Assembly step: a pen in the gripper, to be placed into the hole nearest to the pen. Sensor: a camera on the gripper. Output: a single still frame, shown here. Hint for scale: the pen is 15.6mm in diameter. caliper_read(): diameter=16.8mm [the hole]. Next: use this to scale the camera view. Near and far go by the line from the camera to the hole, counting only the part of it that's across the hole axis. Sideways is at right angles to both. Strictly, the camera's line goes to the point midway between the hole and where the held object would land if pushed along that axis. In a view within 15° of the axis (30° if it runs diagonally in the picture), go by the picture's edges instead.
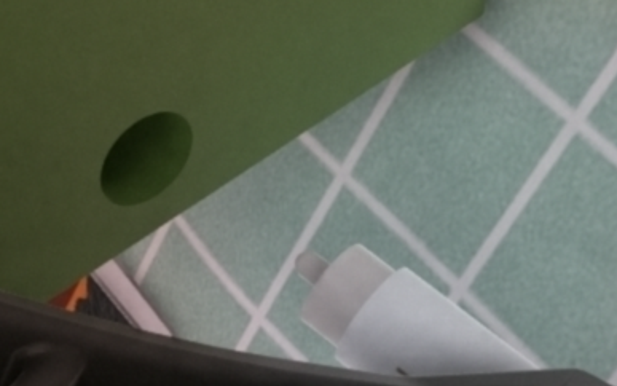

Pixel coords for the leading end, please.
[297, 256]

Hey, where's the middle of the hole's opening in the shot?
[148, 159]

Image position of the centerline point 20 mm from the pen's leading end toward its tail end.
[410, 343]

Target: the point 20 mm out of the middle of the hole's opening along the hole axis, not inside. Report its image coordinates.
[235, 232]

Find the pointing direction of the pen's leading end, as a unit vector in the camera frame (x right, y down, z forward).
[-0.79, -0.58, 0.17]

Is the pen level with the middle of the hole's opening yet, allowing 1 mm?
no

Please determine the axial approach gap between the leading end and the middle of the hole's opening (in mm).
31.1 mm

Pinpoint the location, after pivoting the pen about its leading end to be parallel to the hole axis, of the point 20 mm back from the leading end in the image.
[401, 341]

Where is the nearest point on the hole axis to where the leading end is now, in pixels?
[288, 276]

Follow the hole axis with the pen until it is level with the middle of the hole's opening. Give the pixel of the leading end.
[155, 139]

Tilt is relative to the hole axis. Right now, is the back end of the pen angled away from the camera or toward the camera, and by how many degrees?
Away from the camera, 12 degrees

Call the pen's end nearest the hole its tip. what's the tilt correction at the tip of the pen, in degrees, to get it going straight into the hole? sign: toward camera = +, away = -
-12°

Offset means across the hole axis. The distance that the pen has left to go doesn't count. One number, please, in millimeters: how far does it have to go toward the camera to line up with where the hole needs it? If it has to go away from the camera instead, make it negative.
-1.9 mm

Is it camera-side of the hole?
Yes.
